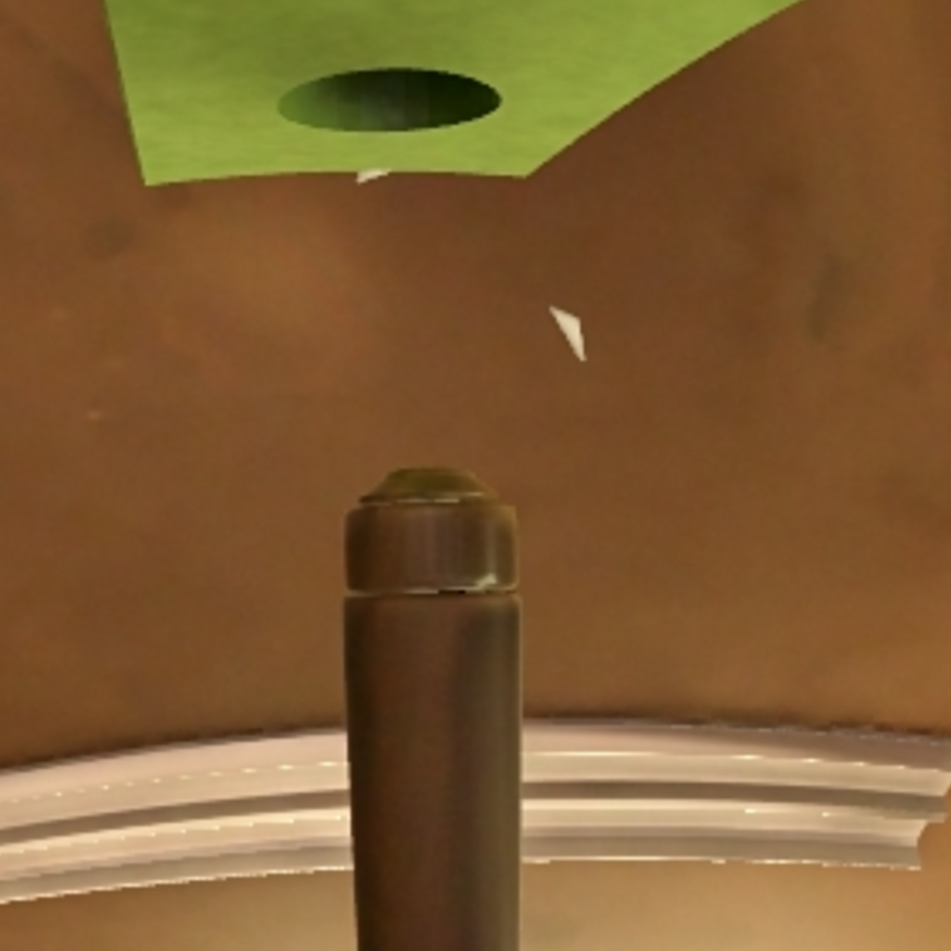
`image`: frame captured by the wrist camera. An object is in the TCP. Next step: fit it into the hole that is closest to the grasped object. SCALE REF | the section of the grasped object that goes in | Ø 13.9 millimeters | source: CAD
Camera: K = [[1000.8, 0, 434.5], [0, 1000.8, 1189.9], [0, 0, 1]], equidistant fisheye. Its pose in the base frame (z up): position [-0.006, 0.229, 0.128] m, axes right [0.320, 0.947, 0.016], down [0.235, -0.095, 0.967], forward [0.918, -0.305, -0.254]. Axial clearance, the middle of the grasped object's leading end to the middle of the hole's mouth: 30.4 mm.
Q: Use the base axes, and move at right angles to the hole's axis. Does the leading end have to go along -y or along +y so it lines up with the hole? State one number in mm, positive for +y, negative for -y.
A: -1.4

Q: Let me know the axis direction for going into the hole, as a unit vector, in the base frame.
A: [-0.80, 0.26, -0.55]

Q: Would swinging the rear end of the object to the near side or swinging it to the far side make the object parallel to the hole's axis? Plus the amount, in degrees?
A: far side, 6°

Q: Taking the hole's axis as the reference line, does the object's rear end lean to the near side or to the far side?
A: near side

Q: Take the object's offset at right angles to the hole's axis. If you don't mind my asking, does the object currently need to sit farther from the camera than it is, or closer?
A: closer

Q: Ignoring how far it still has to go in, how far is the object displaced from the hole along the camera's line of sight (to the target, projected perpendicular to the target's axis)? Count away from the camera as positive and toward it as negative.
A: +3.8 mm

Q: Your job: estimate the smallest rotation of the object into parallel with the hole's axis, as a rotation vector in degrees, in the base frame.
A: [2, 6, 0]
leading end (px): (428, 469)
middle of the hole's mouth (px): (388, 102)
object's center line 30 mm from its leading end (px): (436, 825)
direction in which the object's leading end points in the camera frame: [-0.02, -0.81, -0.58]
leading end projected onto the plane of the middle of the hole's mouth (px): (420, 116)
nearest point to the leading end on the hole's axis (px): (399, 471)
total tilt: 6°
